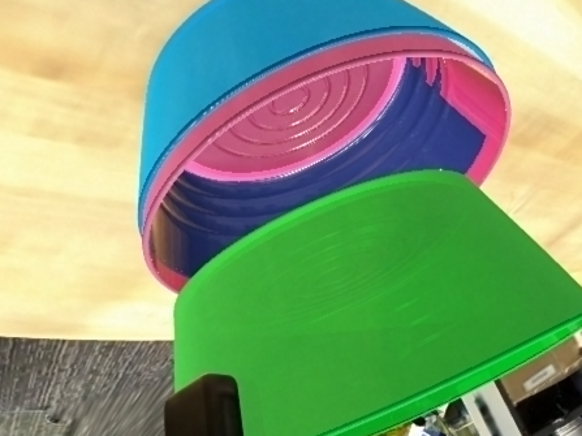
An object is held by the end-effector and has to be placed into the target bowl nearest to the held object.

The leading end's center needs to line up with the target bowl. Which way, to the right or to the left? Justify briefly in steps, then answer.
Leading end at [330, 260], target bowl at [341, 205]
Gap along the axis ≈ 14.5 mm
Pushed straight in, it lands at [312, 220]
Its miss has a component of 32.2 px to the left
Scale that way ≈ 3.35 px/mm
Offset = 32.2 / 3.35 = 9.6 mm
Answer: Right
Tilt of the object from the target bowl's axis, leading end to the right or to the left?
Right
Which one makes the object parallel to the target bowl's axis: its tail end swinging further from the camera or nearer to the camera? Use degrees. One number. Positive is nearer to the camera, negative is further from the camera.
6
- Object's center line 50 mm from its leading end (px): [399, 420]
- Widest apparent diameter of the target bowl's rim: 388 px
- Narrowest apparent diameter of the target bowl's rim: 194 px
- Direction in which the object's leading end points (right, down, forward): [-0.32, -0.76, 0.57]
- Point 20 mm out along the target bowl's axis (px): [368, 260]
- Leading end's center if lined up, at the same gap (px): [360, 245]
